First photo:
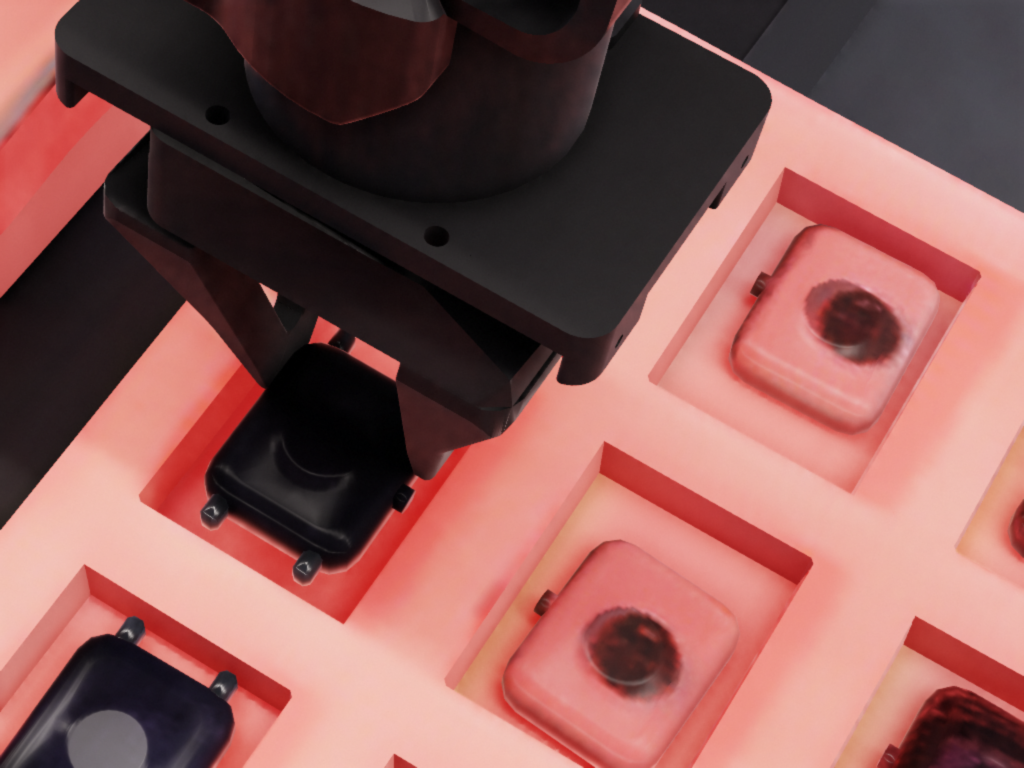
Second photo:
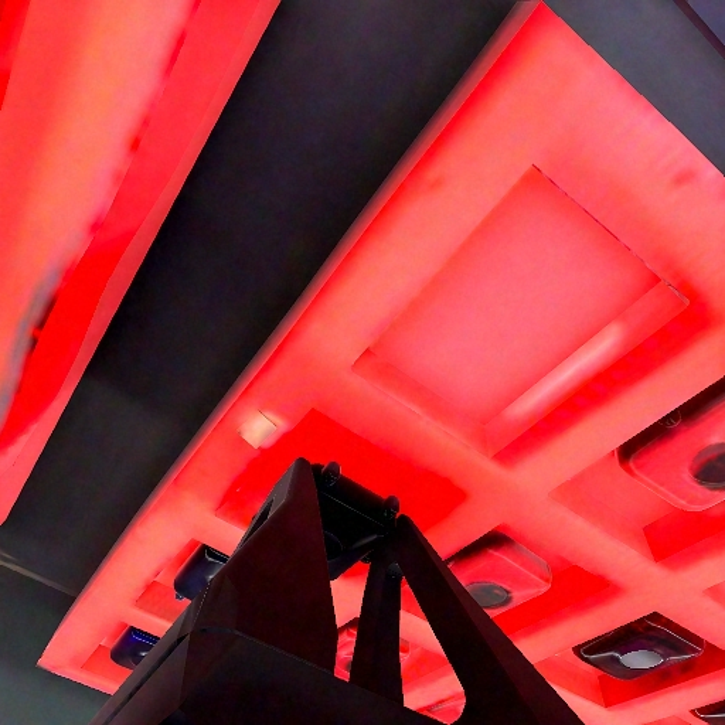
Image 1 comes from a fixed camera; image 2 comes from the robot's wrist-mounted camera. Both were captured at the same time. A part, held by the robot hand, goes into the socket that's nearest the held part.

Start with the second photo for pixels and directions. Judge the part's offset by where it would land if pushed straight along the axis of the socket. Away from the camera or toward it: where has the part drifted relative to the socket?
Away from it
